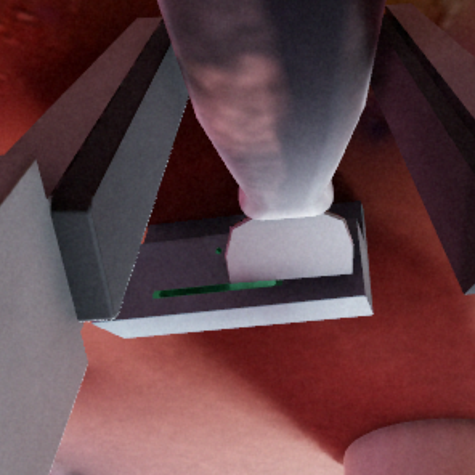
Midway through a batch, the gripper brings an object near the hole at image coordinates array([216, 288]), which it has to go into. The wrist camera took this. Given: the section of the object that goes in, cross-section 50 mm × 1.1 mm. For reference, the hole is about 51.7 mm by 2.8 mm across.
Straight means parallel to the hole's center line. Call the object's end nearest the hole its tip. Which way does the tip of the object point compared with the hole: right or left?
Left
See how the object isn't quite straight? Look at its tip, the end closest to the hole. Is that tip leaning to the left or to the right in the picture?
Left
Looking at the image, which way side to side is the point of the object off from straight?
Left
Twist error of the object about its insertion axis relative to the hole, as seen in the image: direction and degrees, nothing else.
counterclockwise 2°
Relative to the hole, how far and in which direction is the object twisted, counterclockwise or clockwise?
It's twisted 2° counterclockwise.
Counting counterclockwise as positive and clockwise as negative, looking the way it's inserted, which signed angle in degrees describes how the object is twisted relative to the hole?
2°
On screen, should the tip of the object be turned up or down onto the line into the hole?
down
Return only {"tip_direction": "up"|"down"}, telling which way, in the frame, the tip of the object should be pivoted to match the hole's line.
{"tip_direction": "down"}
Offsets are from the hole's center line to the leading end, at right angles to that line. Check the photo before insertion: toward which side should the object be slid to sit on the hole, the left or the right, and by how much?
The left, 34.0 mm
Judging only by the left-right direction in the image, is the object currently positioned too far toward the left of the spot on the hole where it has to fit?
No
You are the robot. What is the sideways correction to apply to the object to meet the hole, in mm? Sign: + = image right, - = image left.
-34.0 mm
